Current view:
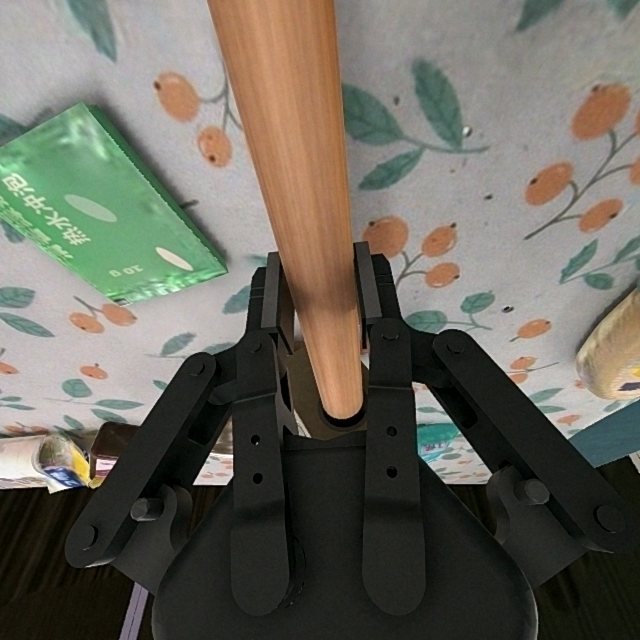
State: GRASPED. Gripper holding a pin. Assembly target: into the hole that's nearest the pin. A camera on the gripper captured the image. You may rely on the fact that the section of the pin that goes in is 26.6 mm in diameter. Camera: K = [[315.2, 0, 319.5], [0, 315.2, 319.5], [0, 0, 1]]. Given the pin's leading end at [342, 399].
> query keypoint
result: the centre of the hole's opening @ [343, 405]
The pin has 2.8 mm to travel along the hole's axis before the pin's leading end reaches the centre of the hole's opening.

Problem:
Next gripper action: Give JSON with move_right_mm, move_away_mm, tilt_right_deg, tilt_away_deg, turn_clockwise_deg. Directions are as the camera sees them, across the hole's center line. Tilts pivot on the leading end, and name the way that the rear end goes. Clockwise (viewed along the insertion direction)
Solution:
{"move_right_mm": 0.2, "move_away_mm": -2.7, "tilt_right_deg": 0, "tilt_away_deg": -2, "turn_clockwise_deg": 0}
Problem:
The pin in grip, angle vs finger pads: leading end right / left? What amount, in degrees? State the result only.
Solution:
0°
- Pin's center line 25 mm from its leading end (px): [338, 380]
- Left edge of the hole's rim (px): [321, 409]
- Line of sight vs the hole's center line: 25°
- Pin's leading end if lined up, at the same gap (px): [343, 403]
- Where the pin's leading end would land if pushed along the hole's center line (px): [342, 401]
